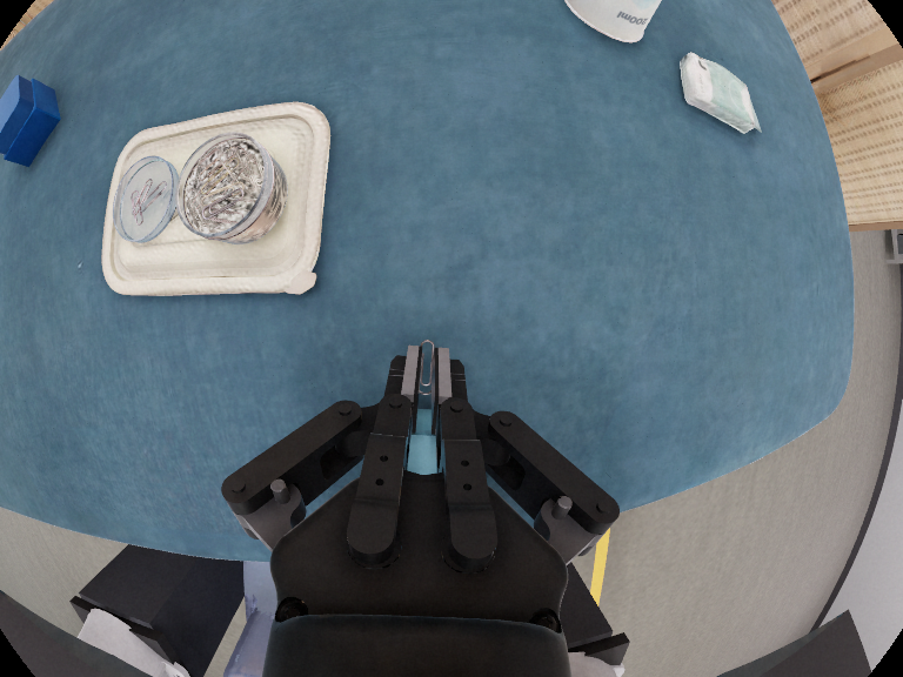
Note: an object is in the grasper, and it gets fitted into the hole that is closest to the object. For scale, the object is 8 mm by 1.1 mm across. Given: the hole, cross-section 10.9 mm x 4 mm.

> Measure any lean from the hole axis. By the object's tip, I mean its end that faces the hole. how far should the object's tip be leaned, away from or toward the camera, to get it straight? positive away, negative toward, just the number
-6.3°

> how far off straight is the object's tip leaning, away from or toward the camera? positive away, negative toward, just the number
+6.3°

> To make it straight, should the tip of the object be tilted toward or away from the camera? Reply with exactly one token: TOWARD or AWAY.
TOWARD

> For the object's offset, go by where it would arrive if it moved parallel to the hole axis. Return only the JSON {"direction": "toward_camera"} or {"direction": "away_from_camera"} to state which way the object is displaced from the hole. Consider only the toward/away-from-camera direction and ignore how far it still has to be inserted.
{"direction": "away_from_camera"}

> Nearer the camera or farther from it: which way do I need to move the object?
Nearer the camera.
